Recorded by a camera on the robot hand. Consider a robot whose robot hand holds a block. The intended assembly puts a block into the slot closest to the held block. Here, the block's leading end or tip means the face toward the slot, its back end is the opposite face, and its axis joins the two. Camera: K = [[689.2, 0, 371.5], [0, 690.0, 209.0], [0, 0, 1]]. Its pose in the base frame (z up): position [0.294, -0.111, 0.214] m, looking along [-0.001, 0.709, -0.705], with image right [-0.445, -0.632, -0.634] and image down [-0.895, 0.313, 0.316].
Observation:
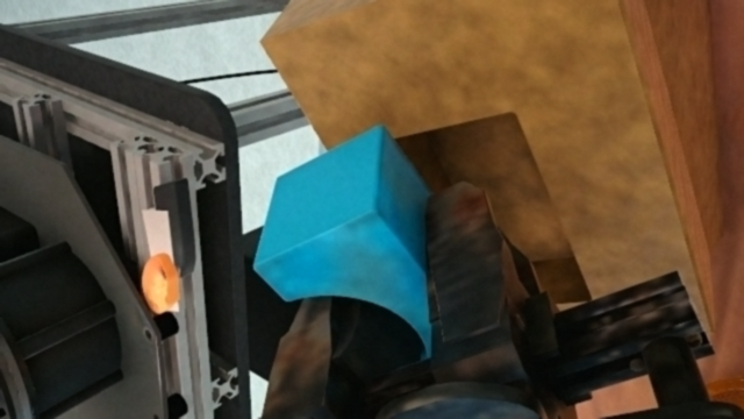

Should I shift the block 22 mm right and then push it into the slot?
No. Tilt the block's back end 12° left and 7° away from the camera, pivoting on its leading end. Turn it 6° clockwise, as seen from its back end. Then make that move, and push it straight in.
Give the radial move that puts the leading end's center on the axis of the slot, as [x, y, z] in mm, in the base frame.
[-14.6, -13.6, -9.5]
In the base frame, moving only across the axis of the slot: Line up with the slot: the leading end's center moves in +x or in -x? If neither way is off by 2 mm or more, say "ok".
-x
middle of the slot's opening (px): (497, 224)
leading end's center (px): (398, 241)
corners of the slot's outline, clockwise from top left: (389, 139), (514, 110), (593, 301), (483, 310)
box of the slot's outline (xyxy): [389, 110, 593, 310]
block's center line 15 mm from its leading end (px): (397, 285)
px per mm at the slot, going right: 4.0
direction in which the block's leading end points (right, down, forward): [0.05, -0.63, 0.77]
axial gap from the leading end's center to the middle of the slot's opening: 14 mm
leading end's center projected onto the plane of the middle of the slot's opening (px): (413, 201)
